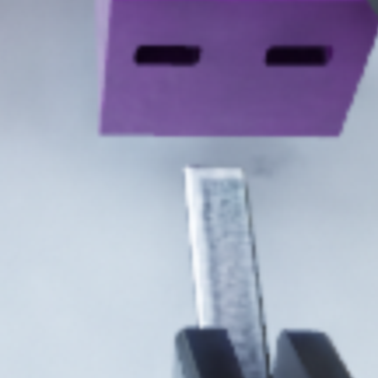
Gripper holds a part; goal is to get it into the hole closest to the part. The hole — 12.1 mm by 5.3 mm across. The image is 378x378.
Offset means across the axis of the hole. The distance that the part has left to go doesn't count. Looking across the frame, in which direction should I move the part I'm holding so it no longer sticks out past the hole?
To the left.
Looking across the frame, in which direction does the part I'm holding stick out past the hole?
To the right.
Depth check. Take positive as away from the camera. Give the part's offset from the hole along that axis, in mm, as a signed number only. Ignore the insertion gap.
+3.8
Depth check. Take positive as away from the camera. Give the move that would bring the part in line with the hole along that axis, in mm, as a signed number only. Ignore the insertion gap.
-3.8
